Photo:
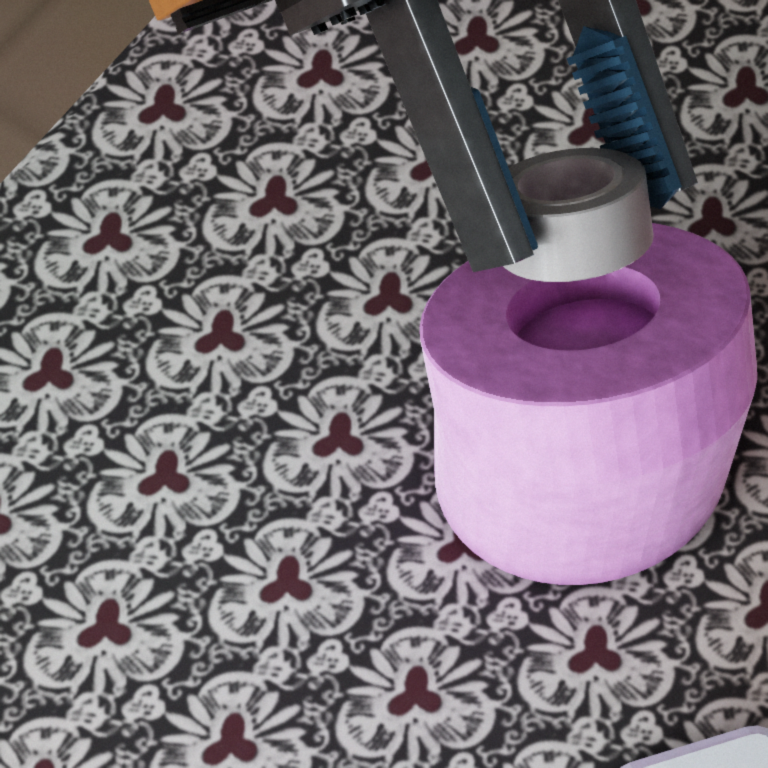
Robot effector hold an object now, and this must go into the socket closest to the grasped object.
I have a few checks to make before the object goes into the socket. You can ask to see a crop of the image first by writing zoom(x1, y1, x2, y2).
zoom(488, 190, 768, 470)
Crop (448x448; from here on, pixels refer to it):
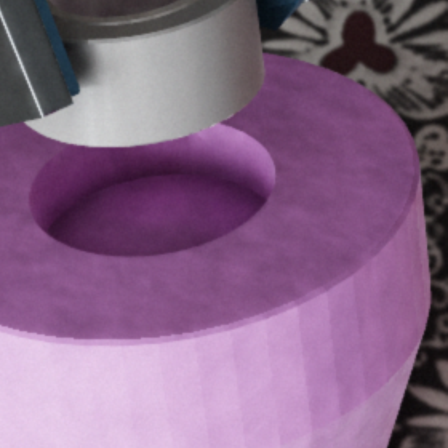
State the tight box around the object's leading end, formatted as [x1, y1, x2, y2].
[17, 34, 265, 148]
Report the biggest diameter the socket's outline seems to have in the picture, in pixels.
248
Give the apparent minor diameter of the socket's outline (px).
134
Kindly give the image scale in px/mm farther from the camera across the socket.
3.4
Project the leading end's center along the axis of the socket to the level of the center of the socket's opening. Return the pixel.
[154, 191]
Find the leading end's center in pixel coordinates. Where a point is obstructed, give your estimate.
[140, 90]
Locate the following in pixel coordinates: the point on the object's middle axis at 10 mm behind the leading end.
[132, 33]
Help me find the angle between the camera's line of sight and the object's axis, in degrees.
64
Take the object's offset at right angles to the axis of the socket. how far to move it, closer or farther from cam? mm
farther, 1.8 mm
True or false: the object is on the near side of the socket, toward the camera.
True
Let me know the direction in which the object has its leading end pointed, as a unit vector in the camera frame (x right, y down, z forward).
[0.17, 0.86, 0.48]
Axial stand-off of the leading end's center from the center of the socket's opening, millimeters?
19.4 mm
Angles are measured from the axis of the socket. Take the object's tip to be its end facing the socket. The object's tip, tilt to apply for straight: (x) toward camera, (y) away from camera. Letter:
y
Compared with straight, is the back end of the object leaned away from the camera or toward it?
Away from the camera
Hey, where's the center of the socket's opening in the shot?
[151, 185]
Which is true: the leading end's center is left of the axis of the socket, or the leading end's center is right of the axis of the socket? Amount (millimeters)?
0.4 mm right
